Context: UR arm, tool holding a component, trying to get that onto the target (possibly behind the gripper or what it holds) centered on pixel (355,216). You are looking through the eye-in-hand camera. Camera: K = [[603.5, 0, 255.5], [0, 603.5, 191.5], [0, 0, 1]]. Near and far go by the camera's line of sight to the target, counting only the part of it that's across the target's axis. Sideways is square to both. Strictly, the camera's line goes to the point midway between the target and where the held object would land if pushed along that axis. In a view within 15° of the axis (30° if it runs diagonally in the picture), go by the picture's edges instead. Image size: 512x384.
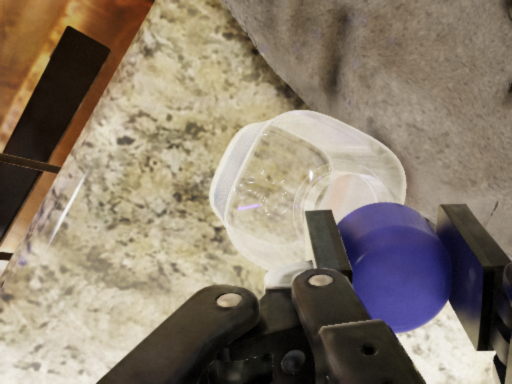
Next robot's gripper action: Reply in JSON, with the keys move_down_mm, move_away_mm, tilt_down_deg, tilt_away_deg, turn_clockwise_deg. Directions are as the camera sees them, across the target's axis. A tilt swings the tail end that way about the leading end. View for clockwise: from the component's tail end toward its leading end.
{"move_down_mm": -6.6, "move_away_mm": -8.1, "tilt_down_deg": -17, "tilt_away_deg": -1, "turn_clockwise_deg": 0}
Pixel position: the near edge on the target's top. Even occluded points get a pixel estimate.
(316, 198)
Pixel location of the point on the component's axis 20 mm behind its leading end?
(397, 288)
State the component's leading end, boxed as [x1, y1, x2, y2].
[325, 201, 436, 302]
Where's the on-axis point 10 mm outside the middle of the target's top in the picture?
(365, 220)
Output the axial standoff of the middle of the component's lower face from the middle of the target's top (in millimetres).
9.9 mm
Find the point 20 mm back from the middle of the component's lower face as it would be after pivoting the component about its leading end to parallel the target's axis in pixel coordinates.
(407, 267)
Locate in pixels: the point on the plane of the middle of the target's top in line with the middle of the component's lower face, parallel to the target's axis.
(369, 247)
